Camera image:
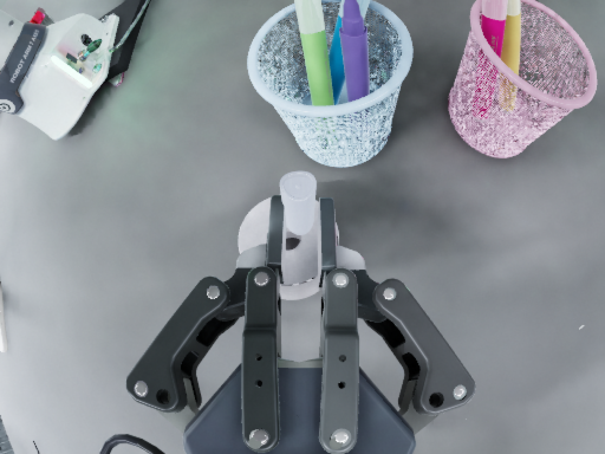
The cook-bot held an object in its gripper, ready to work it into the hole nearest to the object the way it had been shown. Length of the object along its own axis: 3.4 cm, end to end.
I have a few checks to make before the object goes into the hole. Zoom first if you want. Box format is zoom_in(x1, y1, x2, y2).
zoom_in(250, 150, 370, 270)
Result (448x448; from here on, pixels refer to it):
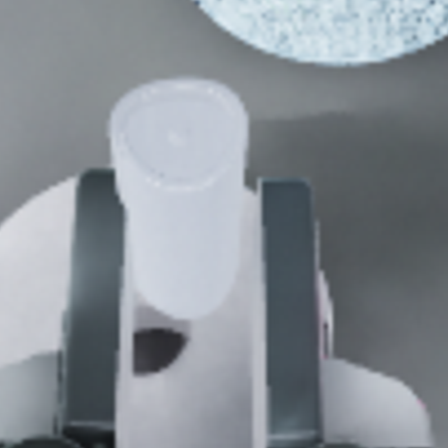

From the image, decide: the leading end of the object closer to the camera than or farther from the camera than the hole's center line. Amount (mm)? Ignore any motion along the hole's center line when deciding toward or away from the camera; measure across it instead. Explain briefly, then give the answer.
Leading end at [184, 267], hole at [140, 321]
Gap along the axis ≈ 20.7 mm
Pushed straight in, it lands at [190, 329]
Its miss has a component of 15.1 px closer to the camera
Scale that way ≈ 5.8 px/mm
Offset = 15.1 / 5.8 = 2.6 mm
Answer: Closer, 2.6 mm

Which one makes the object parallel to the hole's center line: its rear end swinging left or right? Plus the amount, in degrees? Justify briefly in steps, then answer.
Leading end at [184, 267]
30 mm back along its center line: [180, 149]
If it were straight, that would be at [172, 145]
The difference has a component of 7.2 px right
At about 8.74 px/mm, that's 7.2 / 8.74 = 0.8 mm
Its rear end leans asin(0.8 / 30) = 2° that way, so its leading end points left
Answer: Left, 2 degrees

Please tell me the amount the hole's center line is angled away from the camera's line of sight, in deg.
25 degrees

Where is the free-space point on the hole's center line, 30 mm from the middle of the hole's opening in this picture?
[121, 226]

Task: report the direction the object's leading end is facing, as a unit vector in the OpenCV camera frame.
[0.01, 0.43, 0.90]

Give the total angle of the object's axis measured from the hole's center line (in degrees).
2 degrees
